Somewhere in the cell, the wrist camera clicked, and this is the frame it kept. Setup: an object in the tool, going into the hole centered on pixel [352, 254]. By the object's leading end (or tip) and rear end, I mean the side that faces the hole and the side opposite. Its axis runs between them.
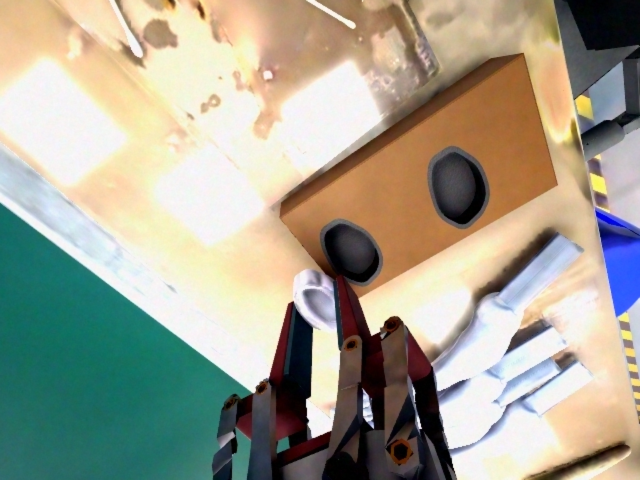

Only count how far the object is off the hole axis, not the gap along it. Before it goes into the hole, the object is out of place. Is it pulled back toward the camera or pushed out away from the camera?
Pushed out
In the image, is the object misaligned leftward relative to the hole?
Yes
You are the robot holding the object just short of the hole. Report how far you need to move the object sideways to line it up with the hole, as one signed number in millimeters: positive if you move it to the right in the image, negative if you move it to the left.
+26.6 mm
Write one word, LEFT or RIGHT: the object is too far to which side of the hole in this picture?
LEFT
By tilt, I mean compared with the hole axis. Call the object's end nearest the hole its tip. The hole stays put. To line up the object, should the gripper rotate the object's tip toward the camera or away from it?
Rotate the tip 3° away from the camera.
